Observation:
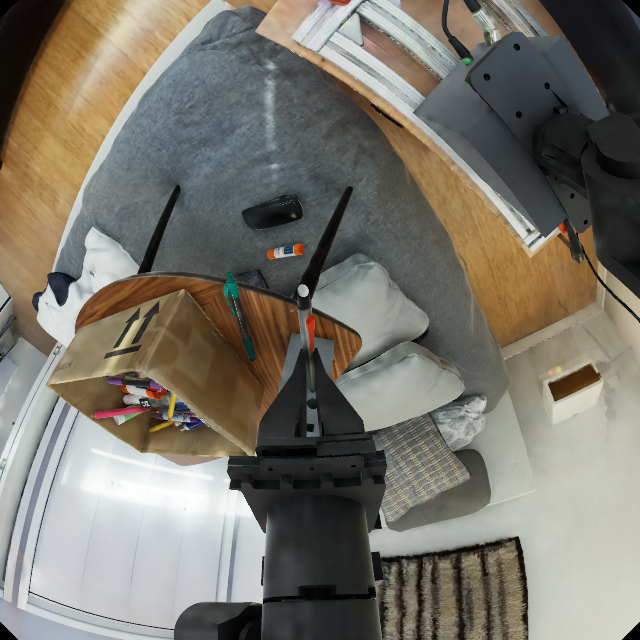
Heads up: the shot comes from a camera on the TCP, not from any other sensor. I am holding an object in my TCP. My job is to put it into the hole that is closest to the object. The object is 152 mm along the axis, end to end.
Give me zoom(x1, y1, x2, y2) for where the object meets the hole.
zoom(280, 350, 380, 450)
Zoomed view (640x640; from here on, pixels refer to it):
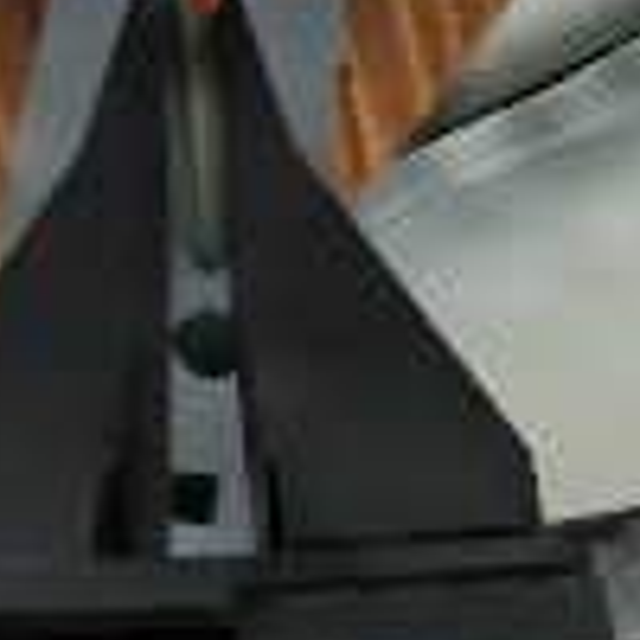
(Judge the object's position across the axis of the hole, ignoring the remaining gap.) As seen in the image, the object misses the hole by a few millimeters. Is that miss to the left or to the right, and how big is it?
To the left, 2.8 mm
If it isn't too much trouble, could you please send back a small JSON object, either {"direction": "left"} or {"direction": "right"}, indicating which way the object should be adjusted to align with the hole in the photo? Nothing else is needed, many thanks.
{"direction": "right"}
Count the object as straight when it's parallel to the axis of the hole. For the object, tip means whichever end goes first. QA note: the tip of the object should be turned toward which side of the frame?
Left
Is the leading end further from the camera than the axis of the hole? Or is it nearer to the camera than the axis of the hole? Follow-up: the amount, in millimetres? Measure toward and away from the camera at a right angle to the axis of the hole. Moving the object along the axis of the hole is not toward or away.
further, 8.1 mm
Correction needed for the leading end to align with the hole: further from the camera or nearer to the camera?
nearer
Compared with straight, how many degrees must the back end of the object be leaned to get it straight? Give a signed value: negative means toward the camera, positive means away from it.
+13°
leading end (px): (210, 271)
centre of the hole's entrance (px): (211, 343)
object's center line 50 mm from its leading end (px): (197, 134)
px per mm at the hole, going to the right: 6.7
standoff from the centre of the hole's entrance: 6.7 mm
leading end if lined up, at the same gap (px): (217, 321)
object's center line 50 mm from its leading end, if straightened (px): (261, 70)
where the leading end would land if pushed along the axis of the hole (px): (204, 294)
